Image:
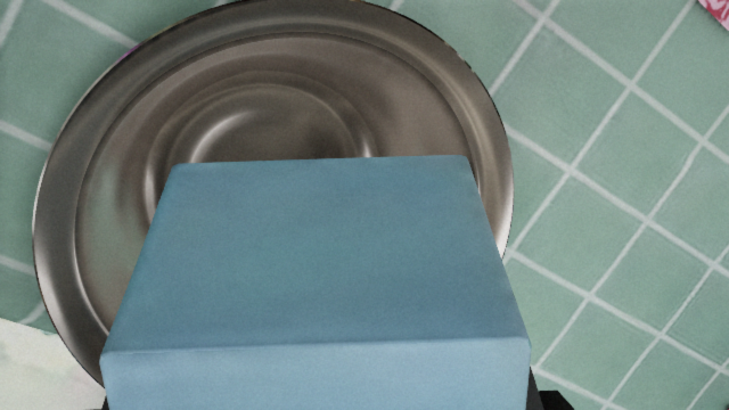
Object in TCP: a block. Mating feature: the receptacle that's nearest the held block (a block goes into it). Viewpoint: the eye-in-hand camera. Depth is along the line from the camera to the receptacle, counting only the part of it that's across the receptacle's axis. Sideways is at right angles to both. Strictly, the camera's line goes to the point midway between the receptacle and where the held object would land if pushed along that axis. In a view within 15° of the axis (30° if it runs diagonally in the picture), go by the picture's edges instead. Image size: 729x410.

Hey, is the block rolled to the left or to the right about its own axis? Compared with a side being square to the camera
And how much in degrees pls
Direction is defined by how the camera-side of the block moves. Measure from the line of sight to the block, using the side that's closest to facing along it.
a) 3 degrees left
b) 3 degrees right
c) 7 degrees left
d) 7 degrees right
a
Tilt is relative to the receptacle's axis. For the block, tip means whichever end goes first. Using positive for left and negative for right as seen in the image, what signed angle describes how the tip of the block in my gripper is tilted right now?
-15°
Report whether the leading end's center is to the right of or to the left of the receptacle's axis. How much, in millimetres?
right, 1.9 mm
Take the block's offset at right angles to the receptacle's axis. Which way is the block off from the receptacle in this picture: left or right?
right
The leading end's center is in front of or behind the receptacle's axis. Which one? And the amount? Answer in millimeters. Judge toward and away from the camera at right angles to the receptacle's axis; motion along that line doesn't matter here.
in front, 0.1 mm
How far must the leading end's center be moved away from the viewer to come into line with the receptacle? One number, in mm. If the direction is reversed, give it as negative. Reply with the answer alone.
0.1
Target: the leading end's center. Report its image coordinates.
(325, 286)
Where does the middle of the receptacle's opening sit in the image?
(294, 241)
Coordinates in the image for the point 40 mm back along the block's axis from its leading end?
(324, 394)
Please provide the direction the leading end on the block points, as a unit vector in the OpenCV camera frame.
[-0.04, -0.47, 0.88]
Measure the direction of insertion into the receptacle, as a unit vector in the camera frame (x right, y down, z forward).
[-0.31, -0.42, 0.85]
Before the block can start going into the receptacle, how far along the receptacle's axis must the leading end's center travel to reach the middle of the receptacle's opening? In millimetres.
26.1 mm
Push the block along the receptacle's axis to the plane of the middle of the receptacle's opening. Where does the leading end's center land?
(300, 238)
